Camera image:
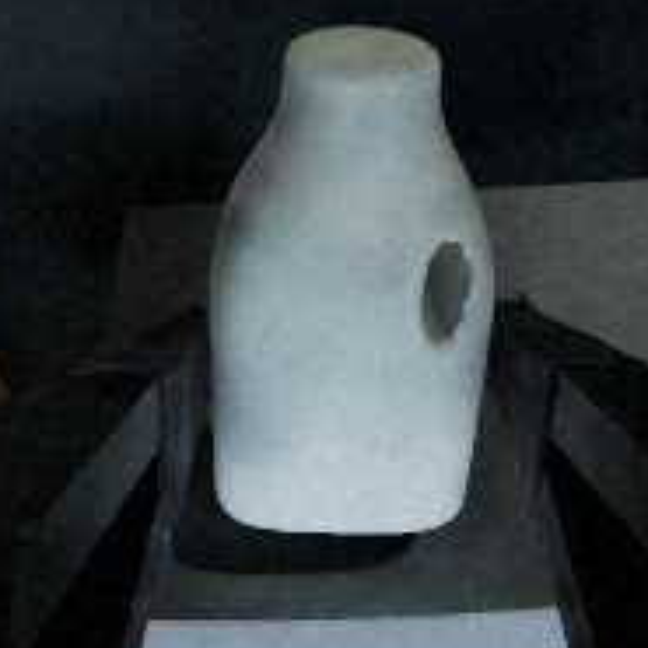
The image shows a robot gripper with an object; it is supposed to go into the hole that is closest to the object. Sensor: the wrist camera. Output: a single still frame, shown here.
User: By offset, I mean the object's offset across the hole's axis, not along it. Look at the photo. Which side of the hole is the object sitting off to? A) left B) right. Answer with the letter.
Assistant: B
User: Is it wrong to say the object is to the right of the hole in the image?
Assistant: No
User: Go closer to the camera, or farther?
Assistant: Farther.
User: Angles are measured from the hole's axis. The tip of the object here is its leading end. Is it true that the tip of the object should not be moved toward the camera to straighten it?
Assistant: Yes
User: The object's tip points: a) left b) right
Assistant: a
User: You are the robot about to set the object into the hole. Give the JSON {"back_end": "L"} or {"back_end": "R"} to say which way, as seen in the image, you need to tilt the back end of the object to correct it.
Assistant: {"back_end": "L"}
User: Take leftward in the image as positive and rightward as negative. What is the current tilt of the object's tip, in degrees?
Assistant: 8°
